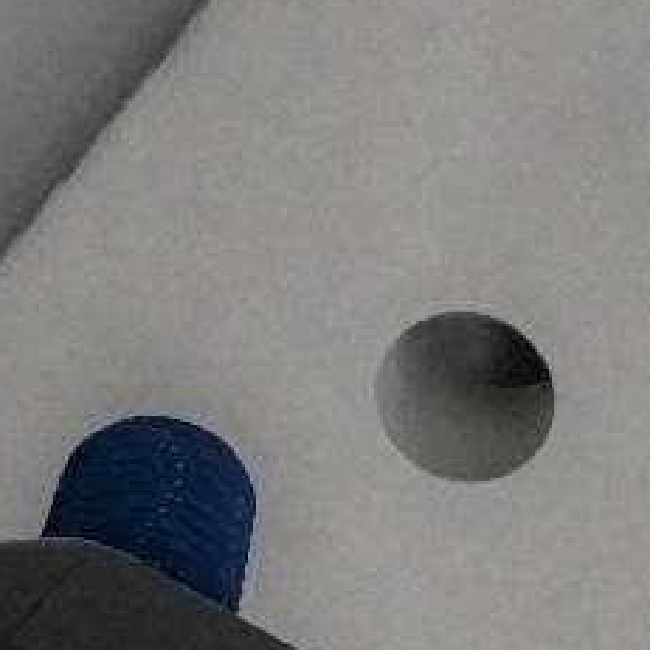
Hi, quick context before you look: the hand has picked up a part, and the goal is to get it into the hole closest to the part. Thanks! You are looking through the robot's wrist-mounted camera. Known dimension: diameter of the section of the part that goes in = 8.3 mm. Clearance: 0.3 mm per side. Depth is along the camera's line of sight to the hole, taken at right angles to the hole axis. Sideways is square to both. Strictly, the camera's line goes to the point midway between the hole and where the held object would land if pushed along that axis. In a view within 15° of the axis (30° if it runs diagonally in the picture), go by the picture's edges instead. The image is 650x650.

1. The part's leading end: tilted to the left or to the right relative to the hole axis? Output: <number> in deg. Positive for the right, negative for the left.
-11

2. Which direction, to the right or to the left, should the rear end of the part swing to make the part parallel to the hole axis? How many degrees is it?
left, 11°

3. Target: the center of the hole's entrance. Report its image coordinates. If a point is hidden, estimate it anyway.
[463, 398]

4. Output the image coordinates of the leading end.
[157, 499]

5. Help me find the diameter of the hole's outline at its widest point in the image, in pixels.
178 px

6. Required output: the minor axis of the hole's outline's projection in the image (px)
164 px

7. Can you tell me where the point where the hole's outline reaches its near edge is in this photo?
[508, 327]

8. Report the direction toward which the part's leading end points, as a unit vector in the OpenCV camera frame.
[0.13, -0.47, 0.87]

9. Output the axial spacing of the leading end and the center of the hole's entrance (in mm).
26.9 mm
